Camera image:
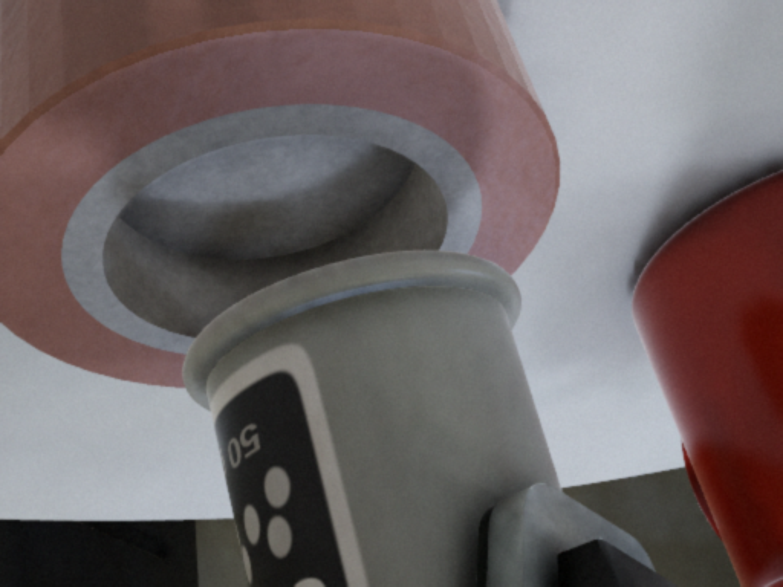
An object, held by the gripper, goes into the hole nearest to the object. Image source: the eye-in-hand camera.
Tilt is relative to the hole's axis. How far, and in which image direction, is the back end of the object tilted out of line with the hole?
2° to the right
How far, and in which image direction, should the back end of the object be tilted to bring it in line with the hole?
2° to the left
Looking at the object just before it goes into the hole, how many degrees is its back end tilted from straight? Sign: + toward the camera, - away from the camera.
-6°
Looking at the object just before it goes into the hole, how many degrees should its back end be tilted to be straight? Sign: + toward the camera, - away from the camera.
+6°
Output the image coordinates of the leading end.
(352, 331)
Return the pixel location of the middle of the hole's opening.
(282, 254)
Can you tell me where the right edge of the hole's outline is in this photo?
(447, 220)
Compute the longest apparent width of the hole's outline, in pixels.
348
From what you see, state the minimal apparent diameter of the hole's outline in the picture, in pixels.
200
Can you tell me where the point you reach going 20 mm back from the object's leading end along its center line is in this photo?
(389, 470)
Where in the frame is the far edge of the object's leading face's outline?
(359, 386)
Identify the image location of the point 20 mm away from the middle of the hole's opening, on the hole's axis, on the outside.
(305, 374)
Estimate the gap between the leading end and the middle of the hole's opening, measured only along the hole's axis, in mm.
15.2
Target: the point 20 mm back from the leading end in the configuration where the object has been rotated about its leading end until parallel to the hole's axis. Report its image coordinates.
(383, 466)
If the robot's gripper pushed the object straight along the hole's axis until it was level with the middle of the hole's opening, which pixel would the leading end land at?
(331, 242)
